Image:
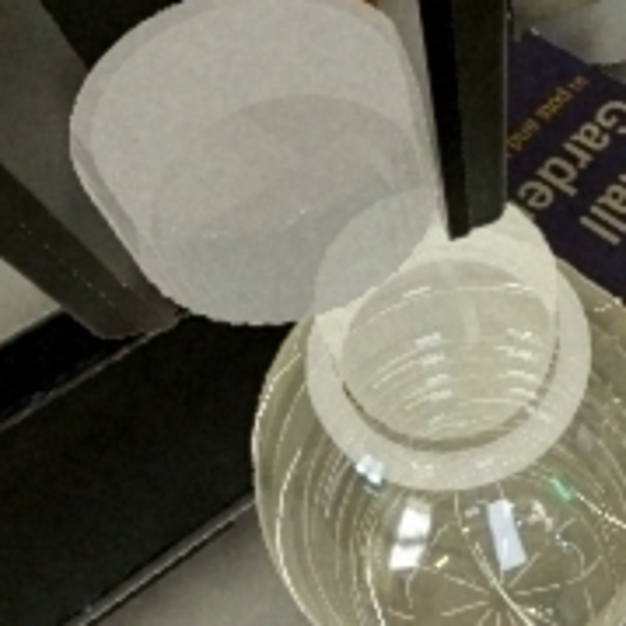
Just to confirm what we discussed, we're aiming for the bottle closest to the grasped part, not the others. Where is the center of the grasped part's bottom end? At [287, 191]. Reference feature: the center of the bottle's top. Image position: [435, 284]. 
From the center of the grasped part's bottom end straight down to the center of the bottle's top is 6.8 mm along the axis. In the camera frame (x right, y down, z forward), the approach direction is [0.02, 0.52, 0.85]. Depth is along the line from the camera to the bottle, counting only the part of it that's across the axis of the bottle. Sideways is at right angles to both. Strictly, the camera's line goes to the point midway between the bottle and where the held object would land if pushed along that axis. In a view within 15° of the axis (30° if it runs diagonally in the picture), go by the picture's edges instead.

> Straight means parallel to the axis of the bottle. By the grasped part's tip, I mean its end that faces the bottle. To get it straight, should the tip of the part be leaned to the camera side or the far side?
Lean it 2° to the far side.

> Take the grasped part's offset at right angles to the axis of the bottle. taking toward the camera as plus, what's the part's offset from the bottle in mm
-10.8 mm
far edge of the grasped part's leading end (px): [259, 89]
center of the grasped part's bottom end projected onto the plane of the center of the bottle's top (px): [304, 230]
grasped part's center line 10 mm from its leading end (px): [257, 118]
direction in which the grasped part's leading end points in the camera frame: [0.03, 0.55, 0.83]
